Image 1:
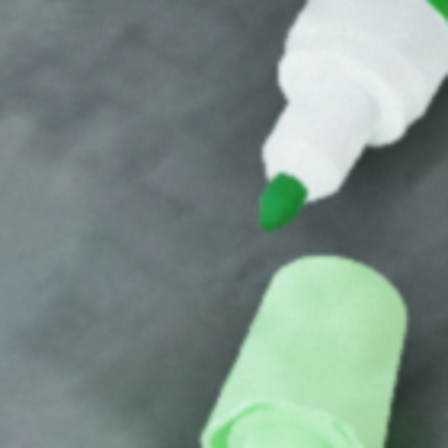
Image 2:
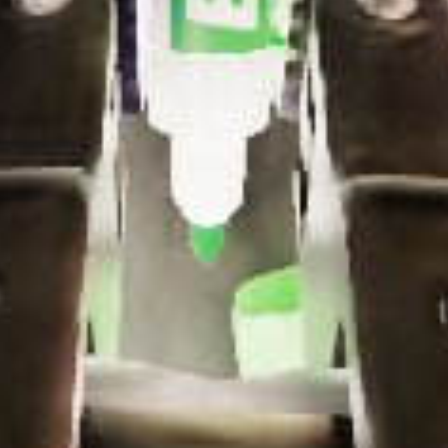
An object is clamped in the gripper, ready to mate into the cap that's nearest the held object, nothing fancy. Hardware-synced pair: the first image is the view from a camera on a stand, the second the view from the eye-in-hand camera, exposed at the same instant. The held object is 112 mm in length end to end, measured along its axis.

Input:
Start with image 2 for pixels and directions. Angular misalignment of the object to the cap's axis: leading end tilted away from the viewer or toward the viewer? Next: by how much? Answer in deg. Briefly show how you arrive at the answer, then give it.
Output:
If it were straight, the object would be seen about 71° from end-on
It's seen about 63° from end-on
Its tail end leans 71 - 63 = 8° toward the viewer, so its leading end points away from the viewer
Answer: 8° away

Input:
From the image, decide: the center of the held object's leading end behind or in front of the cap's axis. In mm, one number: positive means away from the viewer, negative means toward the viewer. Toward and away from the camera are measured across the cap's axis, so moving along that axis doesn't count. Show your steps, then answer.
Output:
Image 2: leading end at (206, 261), cap at (285, 290)
Image 1: leading end at (266, 227), cap at (337, 306)
Let g be the gap along the axis, d the offset away from image 2's camera, and s the offset to the right in image 2
s ≈ -9.4 mm
In image 2 it looks 5.2 mm out along the axis: 0.93 g + 0.36 d + 0.01 s = 5.2
In image 1 it looks 5.8 mm out along the axis: 0.73 g - 0.67 d + 0.14 s = 5.8
Solving: g = 6.9 mm, d = -3.1 mm
Answer: -3.1

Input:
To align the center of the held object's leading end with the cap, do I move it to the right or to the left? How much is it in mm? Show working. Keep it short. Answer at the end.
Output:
Leading end at (206, 261), cap at (285, 290)
Gap along the axis ≈ 6.9 mm
Pushed straight in, it lands at (218, 314)
Its miss has a component of 70.8 px to the left
Scale that way ≈ 7.55 px/mm
Offset = 70.8 / 7.55 = 9.4 mm
Answer: 9.4 mm right

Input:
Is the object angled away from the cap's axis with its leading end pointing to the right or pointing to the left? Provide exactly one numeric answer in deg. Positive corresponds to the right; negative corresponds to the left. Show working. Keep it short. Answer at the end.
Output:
Leading end at (206, 261)
30 mm back along its center line: (208, 36)
If it were straight, that would be at (159, 35)
The difference has a component of 49.0 px to the right
At about 7.62 px/mm, that's 49.0 / 7.62 = 6.4 mm
Its tail end leans asin(6.4 / 30) = 12° that way, so its leading end points to the left
Answer: -12
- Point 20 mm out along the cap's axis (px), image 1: (378, 178)
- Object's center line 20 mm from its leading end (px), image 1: (345, 92)
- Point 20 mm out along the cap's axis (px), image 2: (253, 141)
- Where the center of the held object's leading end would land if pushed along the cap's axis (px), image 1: (251, 272)

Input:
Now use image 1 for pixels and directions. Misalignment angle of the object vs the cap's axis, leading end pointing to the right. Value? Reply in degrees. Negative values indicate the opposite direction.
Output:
-10
